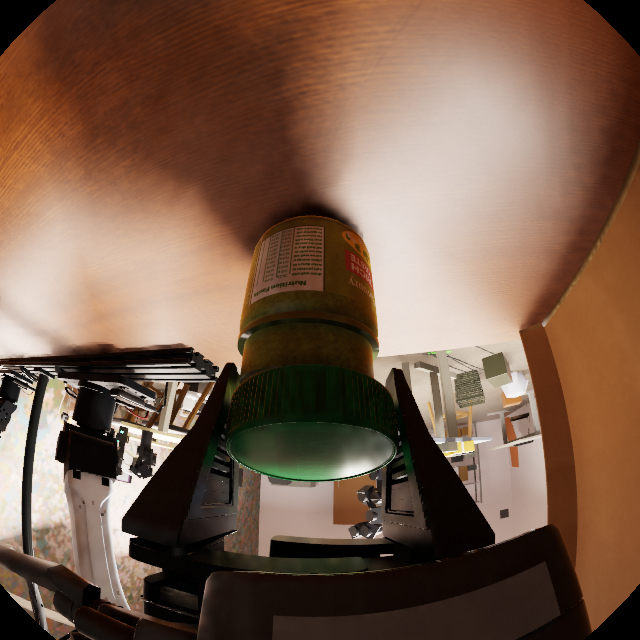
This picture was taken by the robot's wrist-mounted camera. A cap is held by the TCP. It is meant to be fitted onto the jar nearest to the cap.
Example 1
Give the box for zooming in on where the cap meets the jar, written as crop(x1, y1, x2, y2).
crop(190, 290, 480, 580)
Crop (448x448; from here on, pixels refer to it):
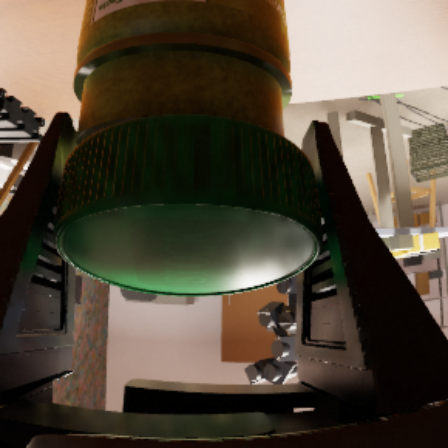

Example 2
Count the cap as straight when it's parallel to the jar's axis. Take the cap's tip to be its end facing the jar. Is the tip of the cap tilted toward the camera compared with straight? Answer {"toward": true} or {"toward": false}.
{"toward": false}

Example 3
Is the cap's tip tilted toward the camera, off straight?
No.

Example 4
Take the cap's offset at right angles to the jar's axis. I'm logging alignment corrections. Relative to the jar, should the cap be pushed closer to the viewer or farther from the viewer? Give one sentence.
It should be pushed farther from the viewer.

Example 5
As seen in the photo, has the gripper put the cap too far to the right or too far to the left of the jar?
It has put it too far to the right.
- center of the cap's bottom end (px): (188, 192)
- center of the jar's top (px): (180, 154)
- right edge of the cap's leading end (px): (311, 191)
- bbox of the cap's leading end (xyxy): [64, 113, 314, 240]
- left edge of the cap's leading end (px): (65, 185)
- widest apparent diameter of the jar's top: 211 px
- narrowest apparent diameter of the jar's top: 62 px
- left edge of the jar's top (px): (77, 149)
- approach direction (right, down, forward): [0.02, -0.86, 0.51]
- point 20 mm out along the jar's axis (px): (178, 223)
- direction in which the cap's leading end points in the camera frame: [0.00, -0.67, 0.75]
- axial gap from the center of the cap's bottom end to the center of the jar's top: 12.0 mm
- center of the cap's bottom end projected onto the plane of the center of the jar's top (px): (189, 150)
